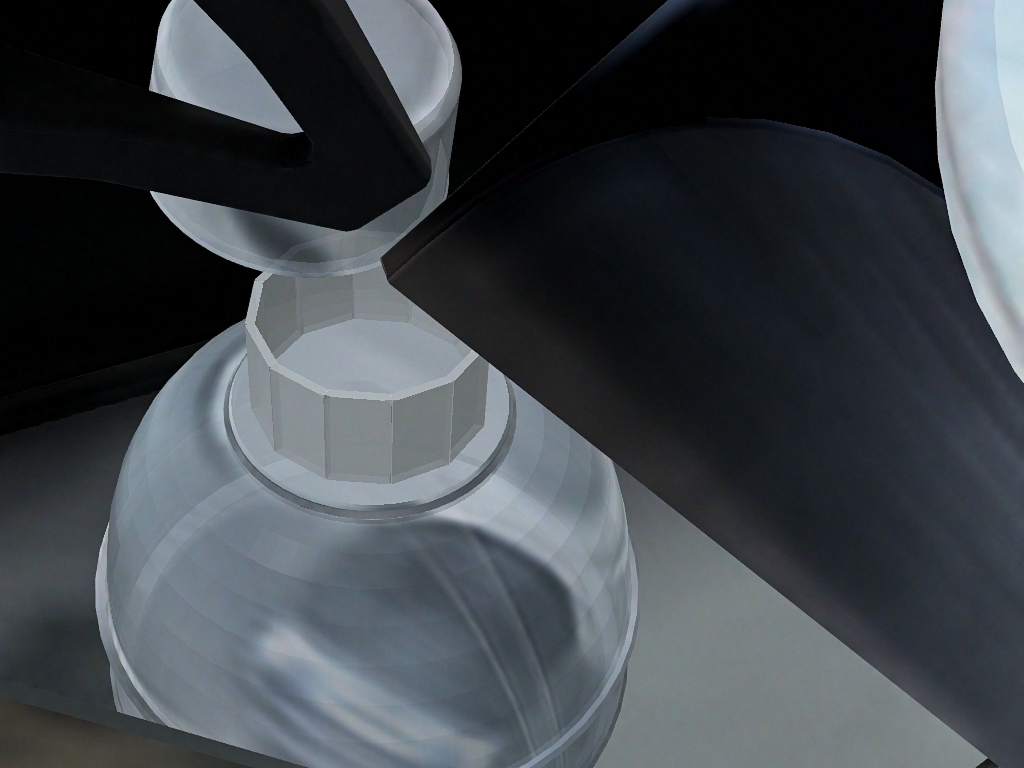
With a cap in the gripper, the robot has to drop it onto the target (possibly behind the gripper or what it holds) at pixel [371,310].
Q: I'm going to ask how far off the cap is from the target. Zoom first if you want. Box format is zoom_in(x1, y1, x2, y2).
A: zoom_in(60, 0, 650, 590)
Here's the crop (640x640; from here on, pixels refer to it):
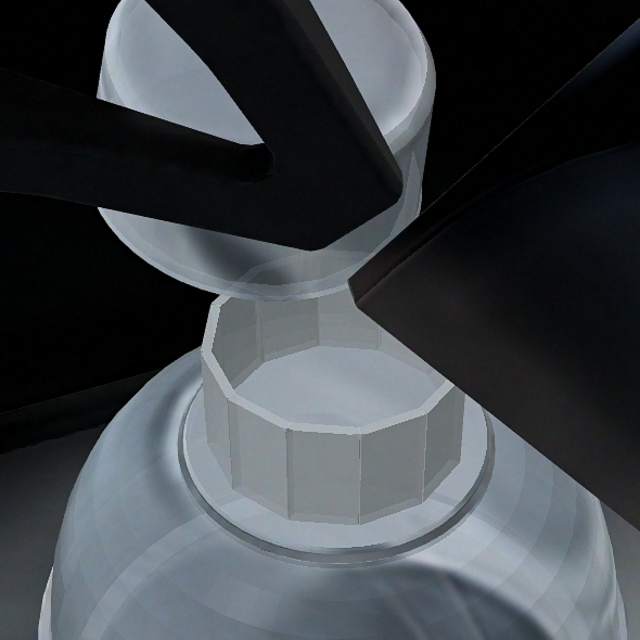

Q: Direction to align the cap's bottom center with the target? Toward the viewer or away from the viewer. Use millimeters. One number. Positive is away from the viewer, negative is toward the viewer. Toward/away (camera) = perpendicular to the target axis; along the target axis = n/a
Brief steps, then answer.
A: Bottom at (257,170), target at (337,336)
Gap along the axis ≈ 23.7 mm
Pushed straight on, it lands at (263,307)
Its miss has a component of 30.6 px away from the viewer
Scale that way ≈ 5.08 px/mm
Offset = 30.6 / 5.08 = 6.0 mm
Answer: -6.0

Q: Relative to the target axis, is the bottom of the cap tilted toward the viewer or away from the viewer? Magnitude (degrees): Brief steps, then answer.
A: Bottom at (257,170)
10 mm back along its center line: (266,113)
If it were straight, that would be at (255,105)
The difference has a component of 6.6 px toward the viewer
At about 4.95 px/mm, that's 6.6 / 4.95 = 1.3 mm
Its back end leans asin(1.3 / 10) = 7° that way, so its bottom points away from the viewer
Answer: Away, 7°

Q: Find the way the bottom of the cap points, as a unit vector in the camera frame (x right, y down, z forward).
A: [-0.20, 0.59, 0.79]
